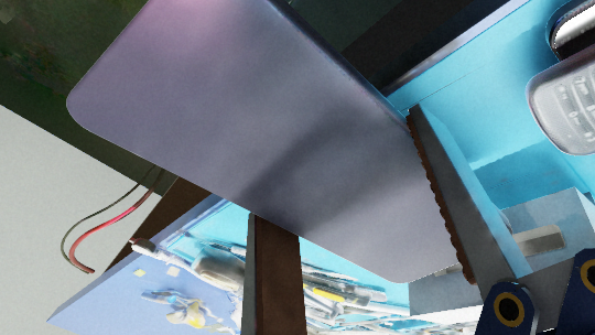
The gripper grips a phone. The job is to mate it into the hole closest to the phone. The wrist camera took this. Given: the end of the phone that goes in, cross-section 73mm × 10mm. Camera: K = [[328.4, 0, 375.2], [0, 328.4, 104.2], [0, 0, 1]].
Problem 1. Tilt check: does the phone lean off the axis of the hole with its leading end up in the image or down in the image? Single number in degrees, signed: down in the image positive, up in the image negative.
7
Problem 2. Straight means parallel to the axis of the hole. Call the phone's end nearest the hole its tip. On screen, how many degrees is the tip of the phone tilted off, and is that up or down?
7°, down
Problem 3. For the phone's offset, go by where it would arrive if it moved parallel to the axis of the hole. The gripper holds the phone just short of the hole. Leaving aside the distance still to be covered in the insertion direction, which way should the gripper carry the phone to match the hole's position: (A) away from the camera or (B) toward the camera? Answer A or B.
B
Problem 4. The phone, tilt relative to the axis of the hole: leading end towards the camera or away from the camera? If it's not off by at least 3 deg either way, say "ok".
ok
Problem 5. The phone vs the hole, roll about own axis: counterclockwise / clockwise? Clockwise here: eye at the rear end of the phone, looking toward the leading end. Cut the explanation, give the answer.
Counterclockwise
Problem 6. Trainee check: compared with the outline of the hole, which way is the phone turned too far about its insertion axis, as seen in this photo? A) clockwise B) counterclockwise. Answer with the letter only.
B
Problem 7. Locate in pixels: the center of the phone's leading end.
(453, 256)
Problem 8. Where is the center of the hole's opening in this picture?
(490, 252)
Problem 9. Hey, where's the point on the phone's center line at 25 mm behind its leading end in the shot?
(428, 238)
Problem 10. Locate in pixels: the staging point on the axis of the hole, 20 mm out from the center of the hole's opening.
(470, 242)
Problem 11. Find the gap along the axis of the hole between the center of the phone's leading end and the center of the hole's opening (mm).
11.1
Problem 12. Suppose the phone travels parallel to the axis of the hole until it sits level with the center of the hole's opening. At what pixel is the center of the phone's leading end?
(464, 260)
